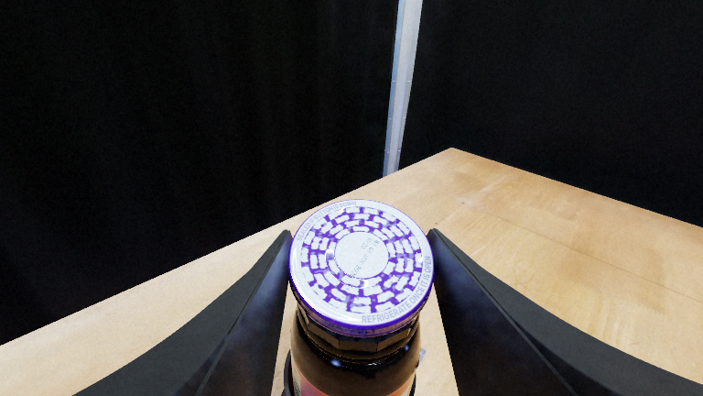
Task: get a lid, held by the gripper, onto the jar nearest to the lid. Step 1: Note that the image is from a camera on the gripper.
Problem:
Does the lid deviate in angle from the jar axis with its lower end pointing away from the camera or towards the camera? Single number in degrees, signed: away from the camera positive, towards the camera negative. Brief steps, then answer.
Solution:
Lower end at (360, 261)
10 mm back along its center line: (362, 250)
If it were straight, that would be at (362, 245)
The difference has a component of 4.2 px towards the camera
At about 1.48 px/mm, that's 4.2 / 1.48 = 2.8 mm
Its tail end leans asin(2.8 / 10) = 16° that way, so its lower end points away from the camera
Answer: +16
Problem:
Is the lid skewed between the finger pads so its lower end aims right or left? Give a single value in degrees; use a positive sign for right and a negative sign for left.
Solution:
-1
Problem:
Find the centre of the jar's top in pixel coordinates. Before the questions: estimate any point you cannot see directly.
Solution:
(359, 285)
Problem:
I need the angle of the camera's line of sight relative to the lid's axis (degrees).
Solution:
30
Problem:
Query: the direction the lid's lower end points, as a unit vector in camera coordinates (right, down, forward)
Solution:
[-0.04, 0.68, 0.74]
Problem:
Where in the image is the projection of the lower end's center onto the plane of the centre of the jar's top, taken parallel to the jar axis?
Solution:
(358, 284)
